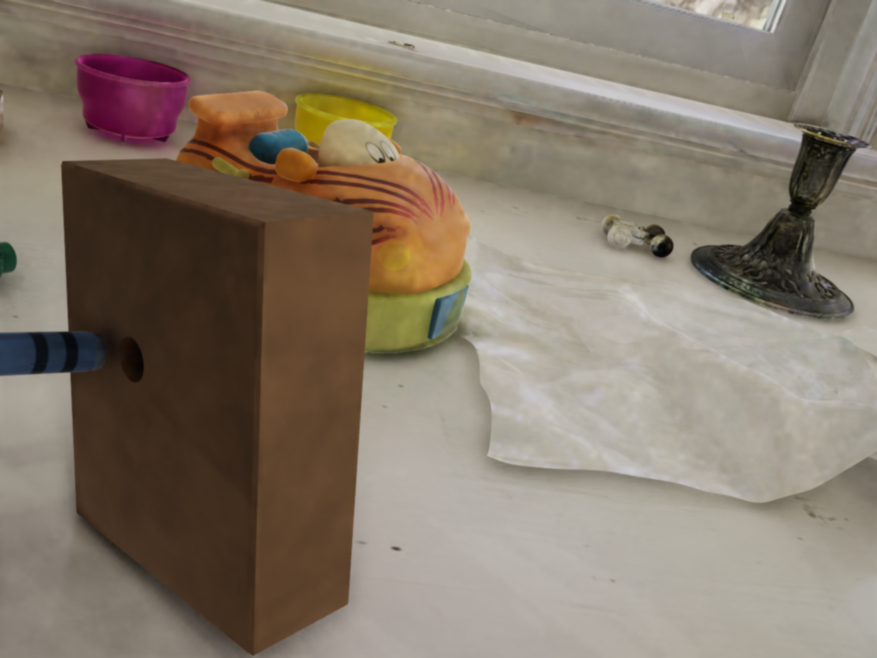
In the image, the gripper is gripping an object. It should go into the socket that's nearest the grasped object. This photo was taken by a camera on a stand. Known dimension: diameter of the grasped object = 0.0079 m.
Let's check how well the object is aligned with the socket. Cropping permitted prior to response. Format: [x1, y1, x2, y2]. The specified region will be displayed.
[0, 250, 240, 490]
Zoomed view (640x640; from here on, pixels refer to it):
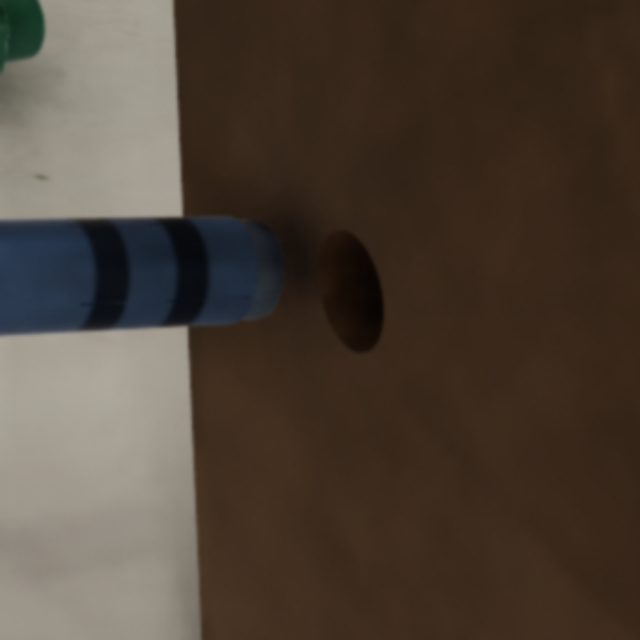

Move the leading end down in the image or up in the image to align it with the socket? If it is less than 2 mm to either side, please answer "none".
Down

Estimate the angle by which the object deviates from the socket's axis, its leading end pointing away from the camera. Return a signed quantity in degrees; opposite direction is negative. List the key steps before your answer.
If it were straight, the object would be seen about 65° from end-on
It's seen about 60° from end-on
Its tail end leans 65 - 60 = 5° towards the camera, so its leading end points away from the camera
=> 5

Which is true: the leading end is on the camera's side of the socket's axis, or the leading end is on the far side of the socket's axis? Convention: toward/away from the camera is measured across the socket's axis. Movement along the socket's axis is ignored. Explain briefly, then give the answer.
Leading end at (261, 268), socket at (350, 291)
Gap along the axis ≈ 2.8 mm
Pushed straight in, it lands at (297, 261)
Its miss has a component of 45.7 px away from the camera
Scale that way ≈ 6.43 px/mm
Offset = 45.7 / 6.43 = 7.1 mm
=> Far side

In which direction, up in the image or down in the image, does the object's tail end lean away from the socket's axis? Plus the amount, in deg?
9° up

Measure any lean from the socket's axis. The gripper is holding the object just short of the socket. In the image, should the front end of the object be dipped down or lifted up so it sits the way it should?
up

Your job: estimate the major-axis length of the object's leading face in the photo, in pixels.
100

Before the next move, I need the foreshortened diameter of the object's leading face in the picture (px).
53

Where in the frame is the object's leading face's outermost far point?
(235, 273)

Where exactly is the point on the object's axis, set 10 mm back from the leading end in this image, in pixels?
(129, 273)

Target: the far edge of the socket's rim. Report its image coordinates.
(321, 297)

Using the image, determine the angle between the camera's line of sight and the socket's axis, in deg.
63

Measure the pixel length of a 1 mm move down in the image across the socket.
13.7
